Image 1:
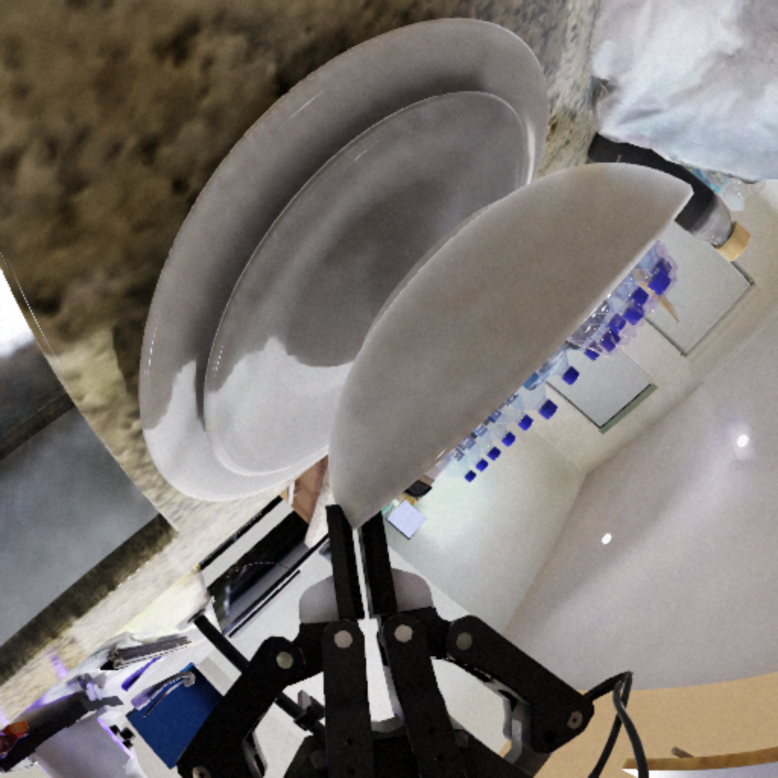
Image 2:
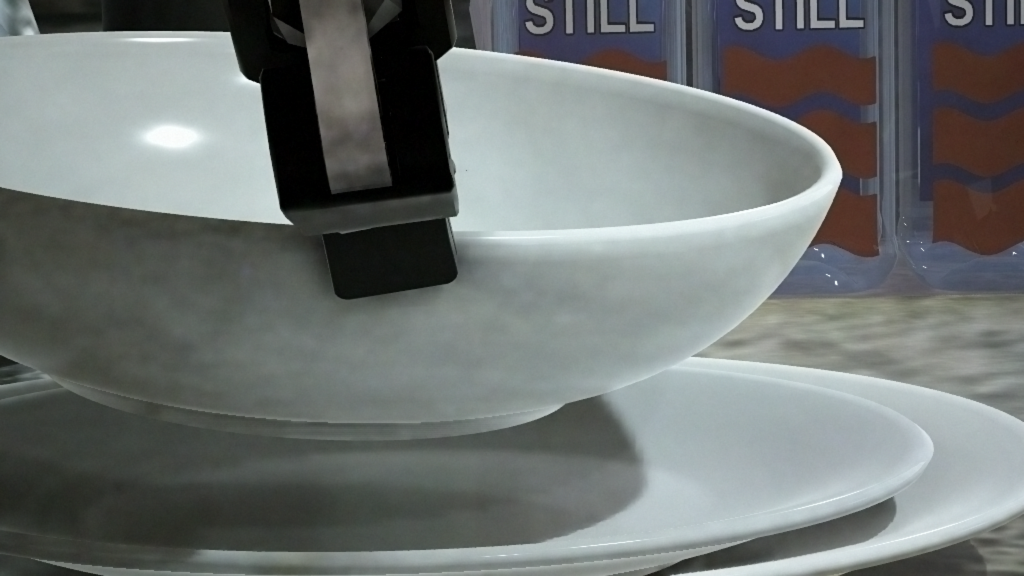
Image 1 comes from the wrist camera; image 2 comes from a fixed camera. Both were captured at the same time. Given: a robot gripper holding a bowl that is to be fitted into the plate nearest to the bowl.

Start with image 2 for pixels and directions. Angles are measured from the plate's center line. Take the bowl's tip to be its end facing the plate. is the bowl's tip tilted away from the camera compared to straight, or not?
yes

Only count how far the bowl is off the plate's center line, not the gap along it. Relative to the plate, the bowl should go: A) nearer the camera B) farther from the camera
A

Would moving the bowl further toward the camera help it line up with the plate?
Yes

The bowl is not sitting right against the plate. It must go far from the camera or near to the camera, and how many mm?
Near to the camera, by 15.3 mm.

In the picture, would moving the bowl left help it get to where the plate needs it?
No

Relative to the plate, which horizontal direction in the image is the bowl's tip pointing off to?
Left

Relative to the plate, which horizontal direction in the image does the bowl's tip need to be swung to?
Right

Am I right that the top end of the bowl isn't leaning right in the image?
No
